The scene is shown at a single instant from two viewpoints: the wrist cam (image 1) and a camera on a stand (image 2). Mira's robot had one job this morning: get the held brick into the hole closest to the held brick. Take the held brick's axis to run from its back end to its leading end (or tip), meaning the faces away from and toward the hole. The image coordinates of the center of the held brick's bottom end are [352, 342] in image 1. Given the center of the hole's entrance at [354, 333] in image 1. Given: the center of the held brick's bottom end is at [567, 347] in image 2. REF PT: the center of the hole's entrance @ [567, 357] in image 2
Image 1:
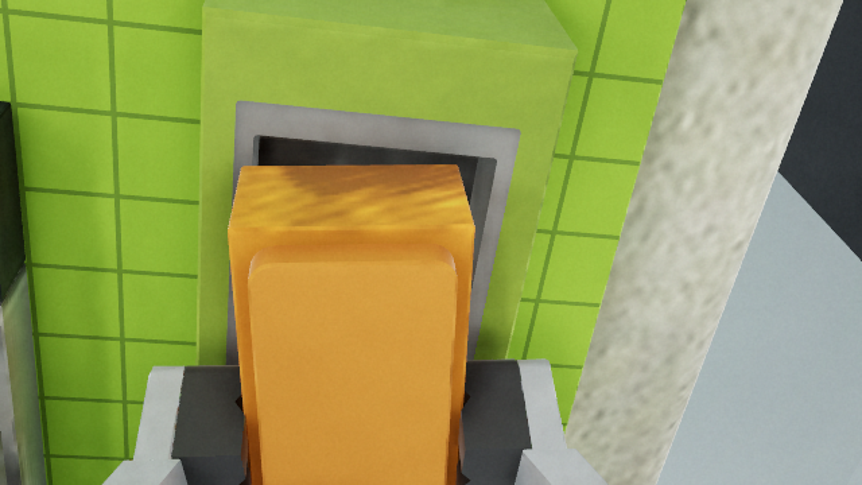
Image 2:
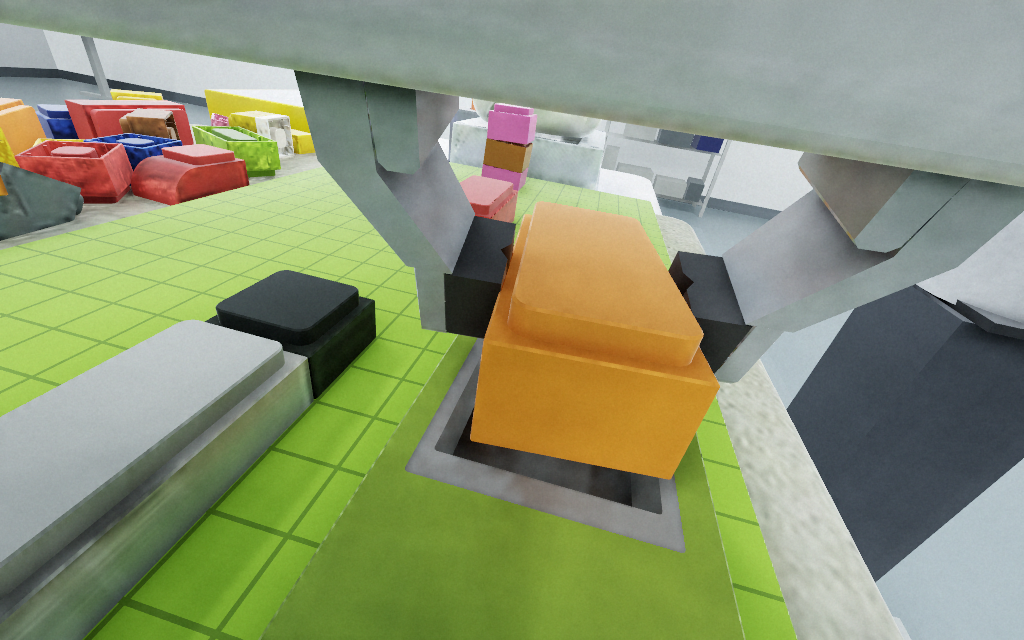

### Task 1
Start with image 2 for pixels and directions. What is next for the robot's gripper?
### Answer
Turn the held brick 6 degrees clockwise, as seen from its back end. Then guide it straight in.
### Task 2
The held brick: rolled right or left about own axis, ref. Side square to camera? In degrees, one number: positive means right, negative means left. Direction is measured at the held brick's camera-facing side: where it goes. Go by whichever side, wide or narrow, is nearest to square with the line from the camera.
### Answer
9
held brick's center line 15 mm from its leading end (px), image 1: [354, 401]
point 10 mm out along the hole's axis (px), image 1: [355, 371]
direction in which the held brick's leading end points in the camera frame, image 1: [-0.09, -0.49, 0.86]
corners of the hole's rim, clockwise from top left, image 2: [520, 279], [639, 306], [662, 515], [433, 449]
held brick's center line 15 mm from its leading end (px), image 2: [584, 287]
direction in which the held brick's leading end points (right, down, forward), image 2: [-0.15, 0.85, 0.50]
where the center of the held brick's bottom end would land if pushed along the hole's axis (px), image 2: [565, 356]
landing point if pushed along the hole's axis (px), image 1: [352, 333]
